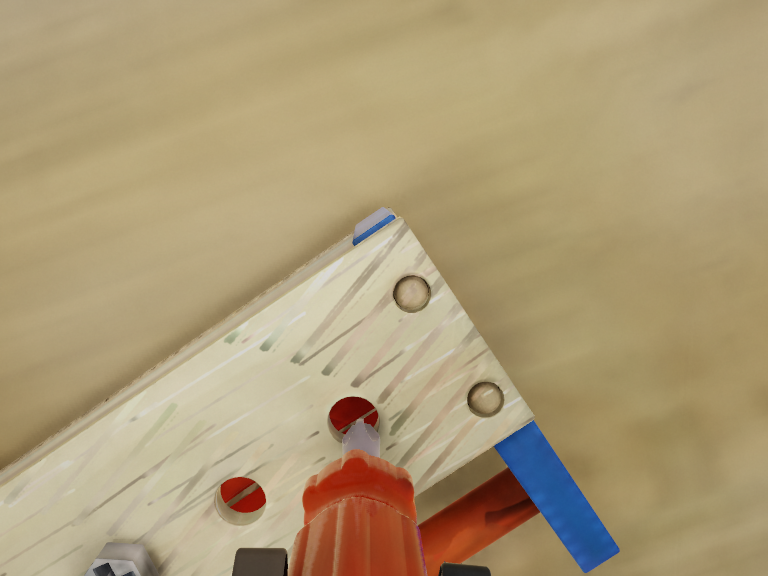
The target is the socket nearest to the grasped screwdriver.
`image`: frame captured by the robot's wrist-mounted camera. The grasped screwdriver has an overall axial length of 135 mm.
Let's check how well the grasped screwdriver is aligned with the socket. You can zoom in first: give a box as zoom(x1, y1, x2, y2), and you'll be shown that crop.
zoom(310, 390, 420, 500)
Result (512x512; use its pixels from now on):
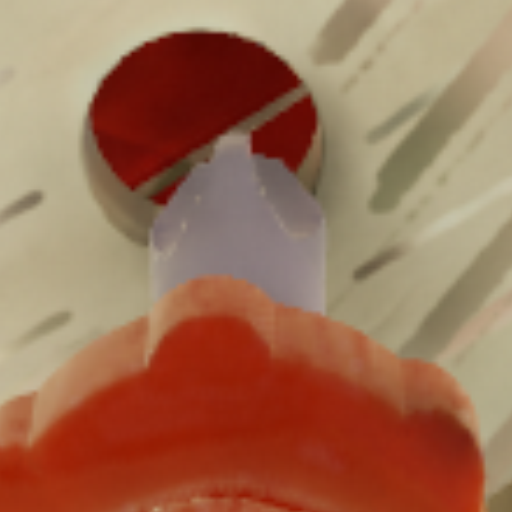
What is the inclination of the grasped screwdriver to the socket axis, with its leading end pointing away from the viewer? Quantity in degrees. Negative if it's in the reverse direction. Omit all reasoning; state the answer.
0
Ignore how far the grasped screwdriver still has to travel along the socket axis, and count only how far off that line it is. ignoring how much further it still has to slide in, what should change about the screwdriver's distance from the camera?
make it closer
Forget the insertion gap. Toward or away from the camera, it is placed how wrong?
Too far away from the camera
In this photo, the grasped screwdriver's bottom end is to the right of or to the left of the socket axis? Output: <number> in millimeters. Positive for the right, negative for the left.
2.3
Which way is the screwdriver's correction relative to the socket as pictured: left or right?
Left
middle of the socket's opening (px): (201, 146)
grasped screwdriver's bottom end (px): (238, 171)
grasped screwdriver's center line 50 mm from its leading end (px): (238, 491)
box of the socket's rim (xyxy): [83, 31, 320, 260]
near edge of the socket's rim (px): (203, 29)
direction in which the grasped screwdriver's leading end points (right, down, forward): [-0.03, -0.13, 0.99]
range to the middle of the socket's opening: 22.5 cm
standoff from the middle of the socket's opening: 0.1 mm
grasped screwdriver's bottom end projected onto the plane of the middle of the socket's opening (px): (238, 170)
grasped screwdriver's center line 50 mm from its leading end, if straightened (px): (239, 490)
